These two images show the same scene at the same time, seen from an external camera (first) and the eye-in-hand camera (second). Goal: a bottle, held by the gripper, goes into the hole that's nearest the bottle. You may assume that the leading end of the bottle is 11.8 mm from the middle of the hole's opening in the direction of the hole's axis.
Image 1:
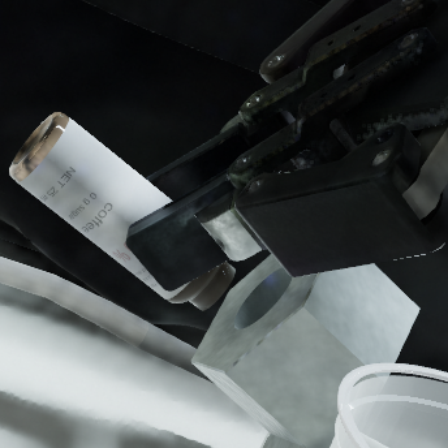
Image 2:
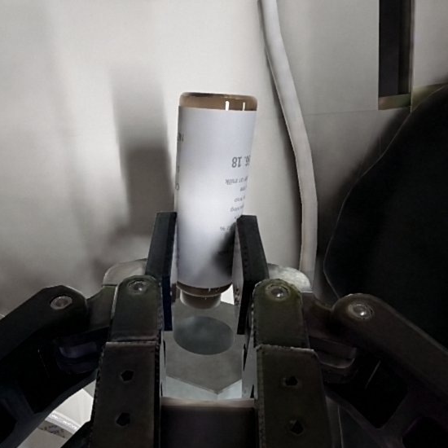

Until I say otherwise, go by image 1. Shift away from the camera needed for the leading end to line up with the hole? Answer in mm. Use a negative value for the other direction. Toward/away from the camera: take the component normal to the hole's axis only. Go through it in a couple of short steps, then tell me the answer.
Image 1: leading end at (217, 289), hole at (263, 297)
Image 2: leading end at (200, 298), hole at (203, 334)
Let g be the gap along the axis, d the offset away from image 1's camera, and s the offset downward in image 1
s ≈ 7.5 mm
In image 1 it looks 11.6 mm out along the axis: 0.95 g + 0.31 d = 11.6
In image 2 it looks -2.9 mm across the axis (right is positive): 0.84 d - 0.54 s = -2.9
Solving: g = 11.8 mm, d = 1.4 mm
So: -1.4

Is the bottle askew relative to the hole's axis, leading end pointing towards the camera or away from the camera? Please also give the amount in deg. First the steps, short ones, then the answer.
If it were straight, the bottle would be seen about 73° from end-on
It's seen about 75° from end-on
Its tail end leans 75 - 73 = 2° away from the camera, so its leading end points towards the camera
So: 2 deg towards

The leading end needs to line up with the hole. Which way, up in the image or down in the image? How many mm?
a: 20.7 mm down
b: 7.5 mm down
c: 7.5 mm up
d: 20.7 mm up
c

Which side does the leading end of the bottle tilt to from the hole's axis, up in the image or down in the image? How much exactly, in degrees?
4 deg up
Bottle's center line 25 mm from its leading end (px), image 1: (153, 237)
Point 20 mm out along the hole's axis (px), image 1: (216, 253)
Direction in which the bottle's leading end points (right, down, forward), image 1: [0.74, 0.59, 0.33]
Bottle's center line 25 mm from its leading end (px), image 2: (205, 238)
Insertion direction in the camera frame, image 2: [-0.06, 0.82, 0.57]
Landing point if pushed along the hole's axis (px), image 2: (197, 322)
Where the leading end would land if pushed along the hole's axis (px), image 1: (245, 314)

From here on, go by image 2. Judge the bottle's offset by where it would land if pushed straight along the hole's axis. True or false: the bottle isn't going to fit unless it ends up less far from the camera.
True

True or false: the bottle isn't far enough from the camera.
False
